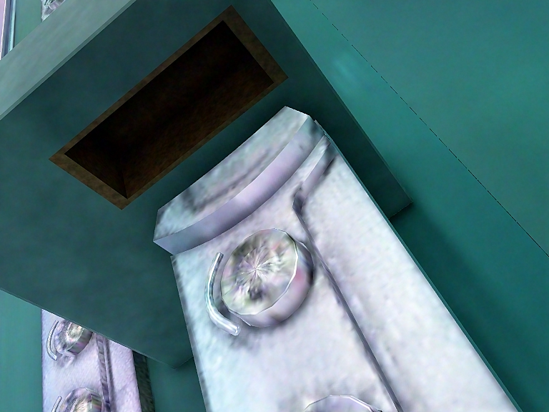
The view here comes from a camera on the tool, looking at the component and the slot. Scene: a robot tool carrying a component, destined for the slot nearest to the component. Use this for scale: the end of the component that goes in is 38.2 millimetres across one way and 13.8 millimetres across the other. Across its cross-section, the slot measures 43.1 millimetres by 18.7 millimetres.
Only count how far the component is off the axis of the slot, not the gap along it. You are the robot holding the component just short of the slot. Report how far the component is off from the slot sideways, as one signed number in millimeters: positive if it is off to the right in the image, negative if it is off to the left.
+8.8 mm

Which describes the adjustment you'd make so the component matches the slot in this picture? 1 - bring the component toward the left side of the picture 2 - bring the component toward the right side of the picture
1

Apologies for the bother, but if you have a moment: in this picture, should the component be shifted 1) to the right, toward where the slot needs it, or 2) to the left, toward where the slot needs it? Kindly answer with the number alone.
2

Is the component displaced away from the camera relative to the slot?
Yes

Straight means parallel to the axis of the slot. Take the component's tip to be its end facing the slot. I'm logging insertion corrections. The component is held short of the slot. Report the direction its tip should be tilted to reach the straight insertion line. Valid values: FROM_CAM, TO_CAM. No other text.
TO_CAM

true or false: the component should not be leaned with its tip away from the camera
true

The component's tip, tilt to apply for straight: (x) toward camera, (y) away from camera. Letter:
x
